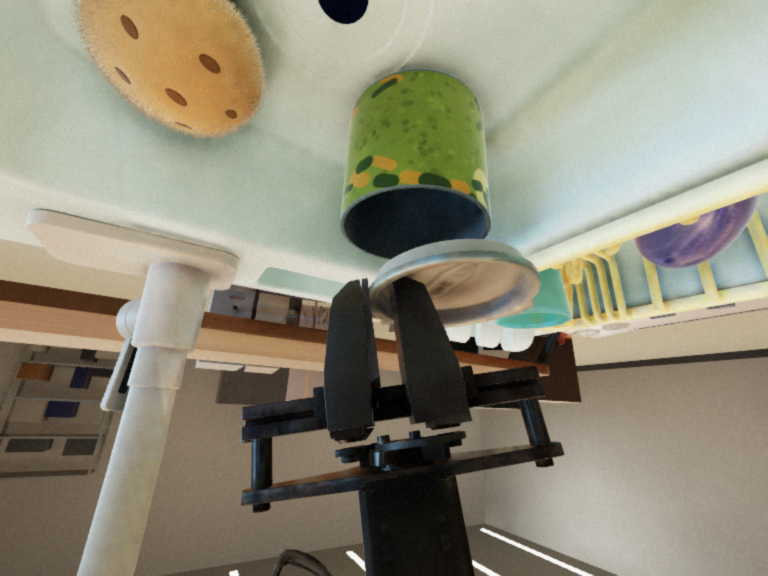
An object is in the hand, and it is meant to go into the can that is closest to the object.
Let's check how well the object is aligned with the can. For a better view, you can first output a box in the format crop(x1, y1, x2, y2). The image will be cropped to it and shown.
crop(310, 80, 680, 450)
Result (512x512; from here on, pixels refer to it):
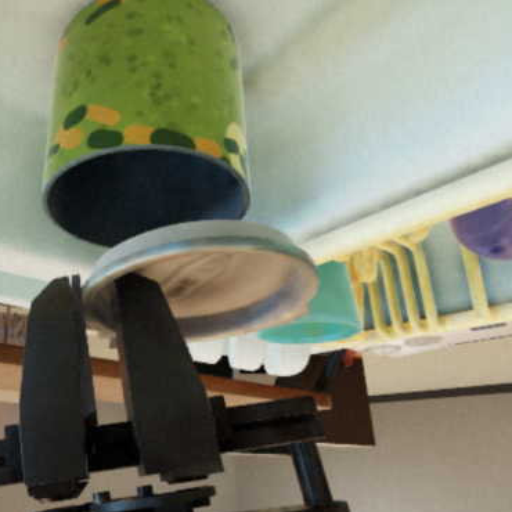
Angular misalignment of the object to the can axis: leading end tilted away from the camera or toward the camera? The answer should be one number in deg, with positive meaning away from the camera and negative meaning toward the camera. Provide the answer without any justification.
4.7
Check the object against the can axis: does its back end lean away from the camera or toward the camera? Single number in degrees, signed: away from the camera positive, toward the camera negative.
-4.7
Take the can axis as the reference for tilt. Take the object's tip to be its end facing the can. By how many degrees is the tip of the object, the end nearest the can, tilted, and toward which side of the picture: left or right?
5.6° to the left
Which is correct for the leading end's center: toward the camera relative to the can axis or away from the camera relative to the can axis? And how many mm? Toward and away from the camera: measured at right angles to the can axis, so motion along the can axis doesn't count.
1.1 mm toward
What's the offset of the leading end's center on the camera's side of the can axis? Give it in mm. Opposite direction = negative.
1.1
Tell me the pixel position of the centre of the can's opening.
[144, 210]
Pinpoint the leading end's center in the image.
[192, 276]
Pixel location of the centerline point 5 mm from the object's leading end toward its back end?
[194, 292]
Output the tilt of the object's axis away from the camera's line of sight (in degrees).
64.2
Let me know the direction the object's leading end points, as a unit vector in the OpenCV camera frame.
[-0.05, -0.90, 0.43]
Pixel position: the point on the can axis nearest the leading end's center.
[143, 278]
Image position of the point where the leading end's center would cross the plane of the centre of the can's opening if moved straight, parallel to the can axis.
[190, 206]
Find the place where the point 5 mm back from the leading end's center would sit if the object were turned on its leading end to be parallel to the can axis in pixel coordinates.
[192, 292]
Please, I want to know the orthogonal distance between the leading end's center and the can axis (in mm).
14.0
